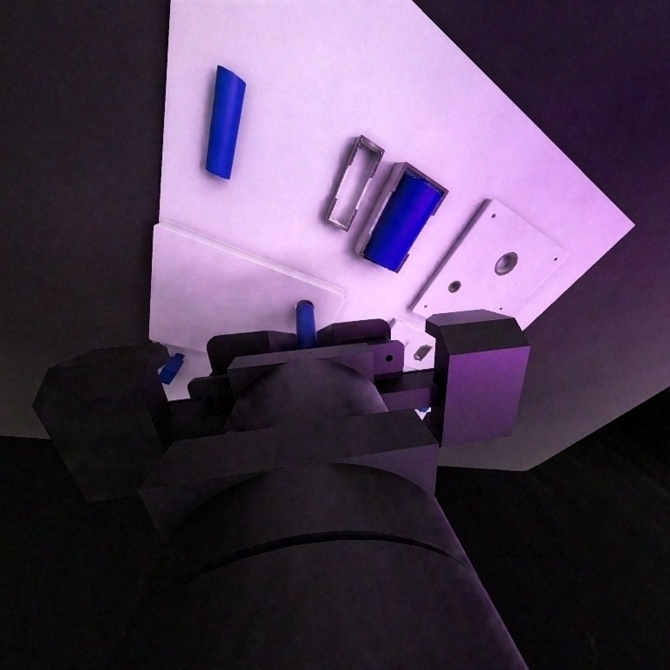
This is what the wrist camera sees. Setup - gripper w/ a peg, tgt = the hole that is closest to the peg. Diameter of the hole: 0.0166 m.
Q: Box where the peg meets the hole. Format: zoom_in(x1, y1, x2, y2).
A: zoom_in(260, 270, 360, 370)
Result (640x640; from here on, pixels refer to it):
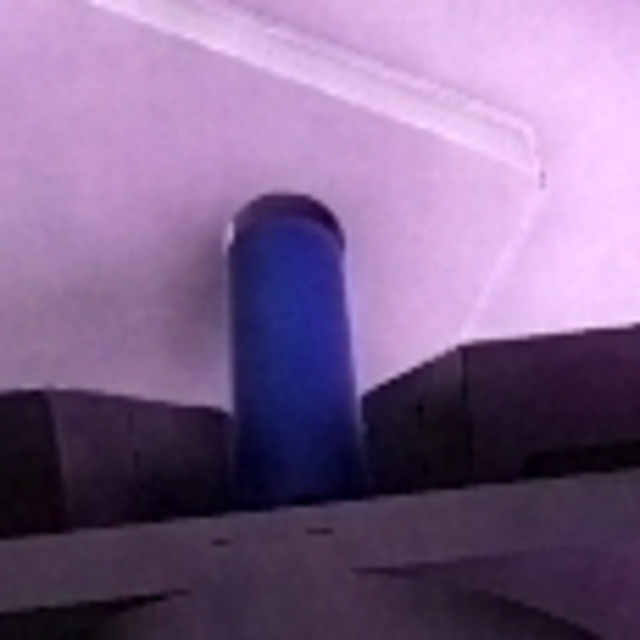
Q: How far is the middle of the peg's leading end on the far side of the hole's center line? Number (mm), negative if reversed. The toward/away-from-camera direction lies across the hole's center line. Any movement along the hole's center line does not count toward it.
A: -2.5
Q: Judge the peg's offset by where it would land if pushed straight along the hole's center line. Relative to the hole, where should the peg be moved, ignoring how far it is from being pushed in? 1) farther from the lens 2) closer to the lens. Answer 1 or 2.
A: 1
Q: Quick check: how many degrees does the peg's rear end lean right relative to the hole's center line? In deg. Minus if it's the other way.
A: 1
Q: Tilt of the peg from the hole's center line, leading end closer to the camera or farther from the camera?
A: closer
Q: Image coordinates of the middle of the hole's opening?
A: x=284, y=246
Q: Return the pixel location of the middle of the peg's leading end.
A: x=284, y=258
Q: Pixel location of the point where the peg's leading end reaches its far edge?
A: x=286, y=300
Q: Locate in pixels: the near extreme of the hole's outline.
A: x=282, y=193
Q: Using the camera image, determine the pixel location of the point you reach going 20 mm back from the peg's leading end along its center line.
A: x=292, y=361
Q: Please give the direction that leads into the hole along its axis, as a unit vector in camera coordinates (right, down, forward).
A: [-0.13, -0.58, 0.80]
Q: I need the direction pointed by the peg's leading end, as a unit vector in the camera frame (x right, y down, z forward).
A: [-0.14, -0.74, 0.66]
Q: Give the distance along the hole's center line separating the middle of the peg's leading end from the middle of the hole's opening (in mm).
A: 7.8
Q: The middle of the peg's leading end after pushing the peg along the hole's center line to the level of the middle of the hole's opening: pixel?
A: x=282, y=230
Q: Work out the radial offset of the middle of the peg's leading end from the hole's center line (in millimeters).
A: 2.5
